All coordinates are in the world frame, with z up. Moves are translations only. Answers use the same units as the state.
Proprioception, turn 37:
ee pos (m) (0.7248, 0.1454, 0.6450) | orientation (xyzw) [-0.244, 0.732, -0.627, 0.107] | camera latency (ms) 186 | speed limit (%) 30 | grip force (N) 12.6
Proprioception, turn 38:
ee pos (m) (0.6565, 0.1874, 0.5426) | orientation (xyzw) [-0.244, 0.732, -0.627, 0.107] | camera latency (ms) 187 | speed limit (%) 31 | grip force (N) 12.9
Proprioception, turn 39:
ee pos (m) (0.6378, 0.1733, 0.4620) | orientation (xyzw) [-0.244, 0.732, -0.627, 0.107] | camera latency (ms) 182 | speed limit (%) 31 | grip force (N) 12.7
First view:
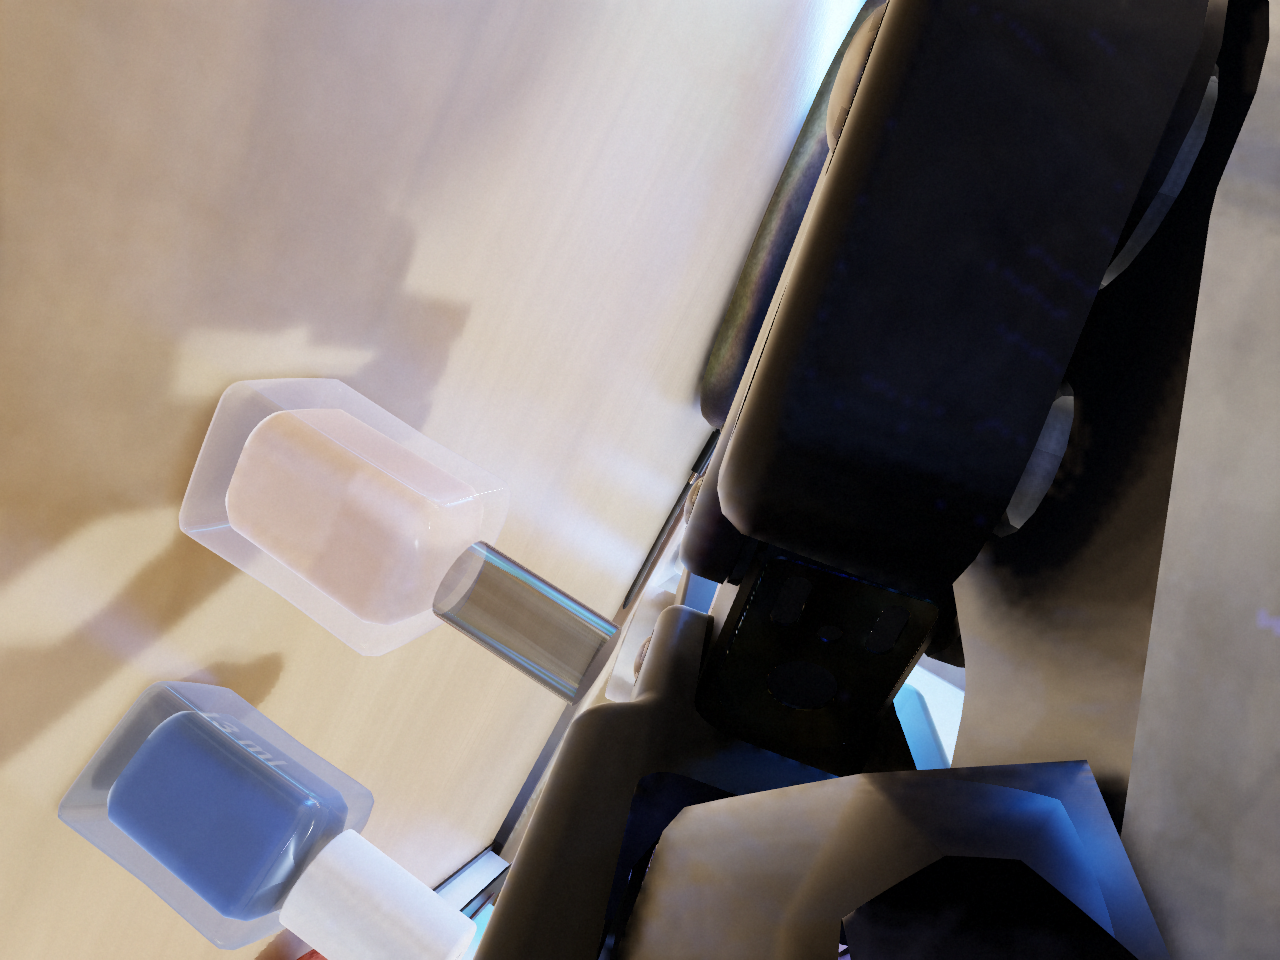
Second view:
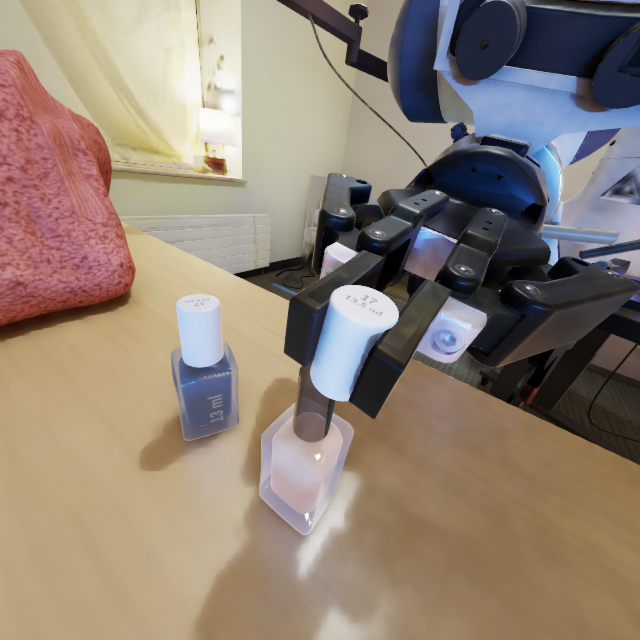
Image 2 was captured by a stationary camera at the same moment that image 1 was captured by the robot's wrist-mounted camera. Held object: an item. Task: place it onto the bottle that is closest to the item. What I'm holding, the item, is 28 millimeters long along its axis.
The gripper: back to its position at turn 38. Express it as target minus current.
(0.0187, 0.0141, 0.0806)
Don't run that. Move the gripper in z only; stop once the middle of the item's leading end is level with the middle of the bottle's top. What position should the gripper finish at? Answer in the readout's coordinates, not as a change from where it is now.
(0.6378, 0.1733, 0.4600)
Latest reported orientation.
[-0.244, 0.732, -0.627, 0.107]
